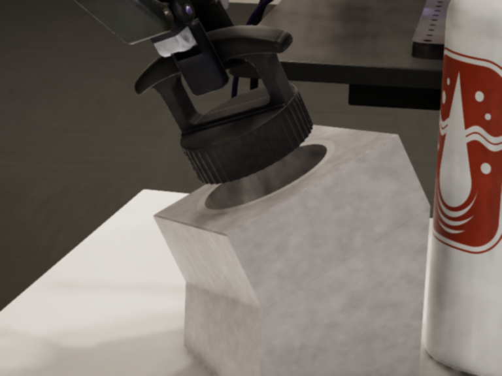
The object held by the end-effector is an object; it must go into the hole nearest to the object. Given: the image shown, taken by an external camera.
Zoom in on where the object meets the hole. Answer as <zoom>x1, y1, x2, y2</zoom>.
<zoom>130, 40, 350, 260</zoom>
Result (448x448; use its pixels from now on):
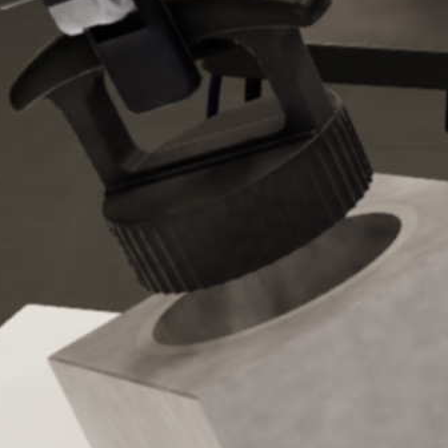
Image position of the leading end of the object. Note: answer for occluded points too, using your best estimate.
[256, 226]
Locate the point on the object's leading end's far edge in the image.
[239, 191]
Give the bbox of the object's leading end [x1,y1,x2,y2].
[139, 159, 373, 295]
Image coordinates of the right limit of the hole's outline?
[400, 219]
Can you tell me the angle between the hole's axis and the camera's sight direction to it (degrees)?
75 degrees
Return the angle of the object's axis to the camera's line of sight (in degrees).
72 degrees
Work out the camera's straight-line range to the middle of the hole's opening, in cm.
95.4 cm
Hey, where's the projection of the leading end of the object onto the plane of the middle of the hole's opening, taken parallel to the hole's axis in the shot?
[280, 276]
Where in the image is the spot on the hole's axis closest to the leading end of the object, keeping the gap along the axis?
[252, 227]
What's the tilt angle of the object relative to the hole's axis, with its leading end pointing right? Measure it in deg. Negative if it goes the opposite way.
1
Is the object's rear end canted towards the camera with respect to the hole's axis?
Yes
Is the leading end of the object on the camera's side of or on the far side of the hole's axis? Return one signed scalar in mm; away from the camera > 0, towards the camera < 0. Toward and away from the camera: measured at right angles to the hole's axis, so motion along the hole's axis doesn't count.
-0.6
